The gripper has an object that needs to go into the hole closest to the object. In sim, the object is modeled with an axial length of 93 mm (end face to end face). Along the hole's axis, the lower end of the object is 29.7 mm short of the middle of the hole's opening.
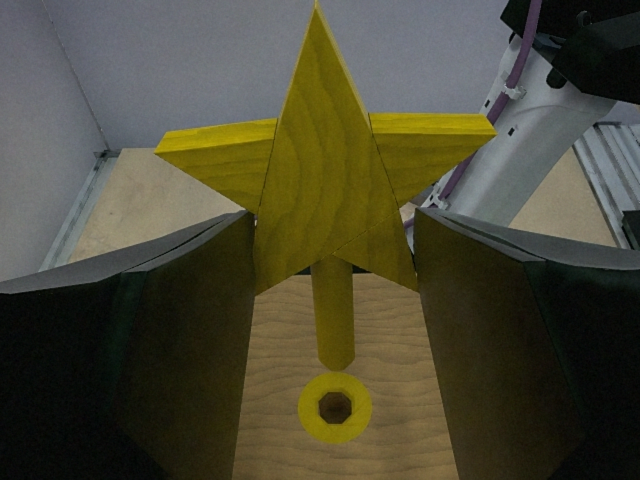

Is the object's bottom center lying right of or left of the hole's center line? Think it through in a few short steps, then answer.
Bottom at (337, 360), hole at (334, 406)
Gap along the axis ≈ 29.7 mm
Pushed straight in, it lands at (340, 405)
Its miss has a component of 5.3 px right
Scale that way ≈ 3.09 px/mm
Offset = 5.3 / 3.09 = 1.7 mm
Answer: Right
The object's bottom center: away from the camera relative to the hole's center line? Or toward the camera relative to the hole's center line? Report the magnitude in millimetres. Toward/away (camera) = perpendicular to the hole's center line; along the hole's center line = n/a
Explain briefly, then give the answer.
Bottom at (337, 360), hole at (334, 406)
Gap along the axis ≈ 29.7 mm
Pushed straight in, it lands at (340, 405)
Its miss has a component of 0.4 px away from the camera
Scale that way ≈ 2.98 px/mm
Offset = 0.4 / 2.98 = 0.1 mm
Answer: Away, 0.1 mm
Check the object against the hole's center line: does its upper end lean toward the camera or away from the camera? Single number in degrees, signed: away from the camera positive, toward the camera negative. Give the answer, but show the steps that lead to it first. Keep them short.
If it were straight, the object would be seen about 28° from end-on
It's seen about 42° from end-on
Its upper end leans 42 - 28 = 14° away from the camera, so its bottom points toward the camera
Answer: 14
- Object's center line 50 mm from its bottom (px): (327, 207)
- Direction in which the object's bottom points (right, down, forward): [0.06, 0.82, 0.57]
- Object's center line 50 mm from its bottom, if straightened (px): (328, 243)
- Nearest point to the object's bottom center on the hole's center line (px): (330, 361)
